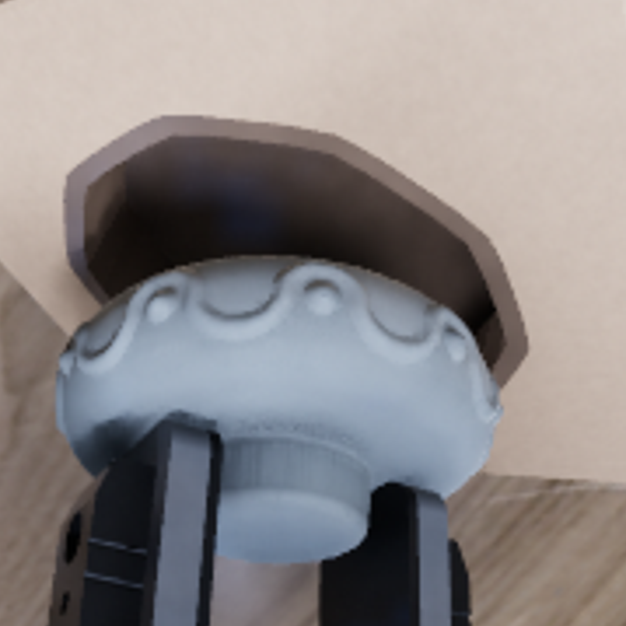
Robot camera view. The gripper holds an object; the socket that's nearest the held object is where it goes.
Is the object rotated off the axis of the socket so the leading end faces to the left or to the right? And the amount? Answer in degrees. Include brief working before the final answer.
Leading end at (278, 364)
20 mm back along its center line: (273, 492)
If it were straight, that would be at (232, 484)
The difference has a component of 40.6 px to the right
At about 7.38 px/mm, that's 40.6 / 7.38 = 5.5 mm
Its tail end leans asin(5.5 / 20) = 16° that way, so its leading end points to the left
So: Left, 16°
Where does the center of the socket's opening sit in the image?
(283, 300)
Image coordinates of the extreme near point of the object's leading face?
(324, 250)
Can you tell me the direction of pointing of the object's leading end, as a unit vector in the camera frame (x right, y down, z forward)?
[0.02, -0.91, 0.40]
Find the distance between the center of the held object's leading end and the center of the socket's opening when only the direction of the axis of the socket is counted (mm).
10.4 mm
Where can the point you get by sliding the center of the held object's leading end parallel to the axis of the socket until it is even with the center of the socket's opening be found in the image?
(300, 309)
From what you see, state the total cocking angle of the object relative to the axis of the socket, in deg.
16°
